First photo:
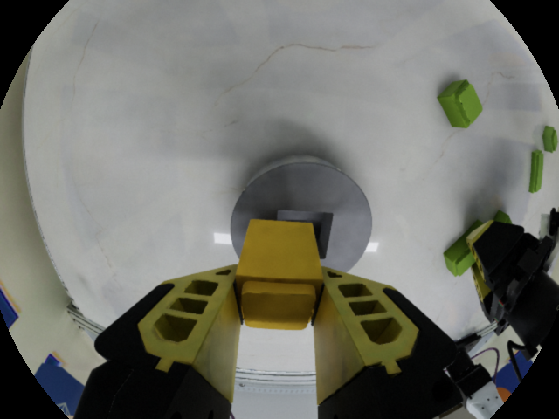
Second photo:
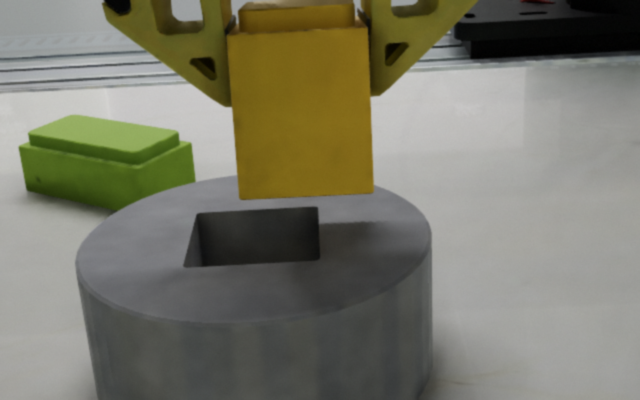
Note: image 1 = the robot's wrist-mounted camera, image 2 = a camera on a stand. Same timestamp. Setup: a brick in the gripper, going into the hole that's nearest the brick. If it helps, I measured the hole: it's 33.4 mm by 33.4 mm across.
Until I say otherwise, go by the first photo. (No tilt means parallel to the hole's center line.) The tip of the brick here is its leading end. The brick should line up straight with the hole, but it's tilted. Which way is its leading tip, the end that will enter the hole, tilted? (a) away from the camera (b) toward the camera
b
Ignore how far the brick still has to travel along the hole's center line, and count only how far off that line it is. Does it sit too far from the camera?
No.
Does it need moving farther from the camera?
Yes.
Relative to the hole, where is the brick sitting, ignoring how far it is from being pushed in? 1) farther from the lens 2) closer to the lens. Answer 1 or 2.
2
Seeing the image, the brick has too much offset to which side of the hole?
The left
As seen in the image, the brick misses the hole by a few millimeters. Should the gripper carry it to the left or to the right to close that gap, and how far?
To the right, 14.1 mm
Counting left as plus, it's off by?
14.1 mm
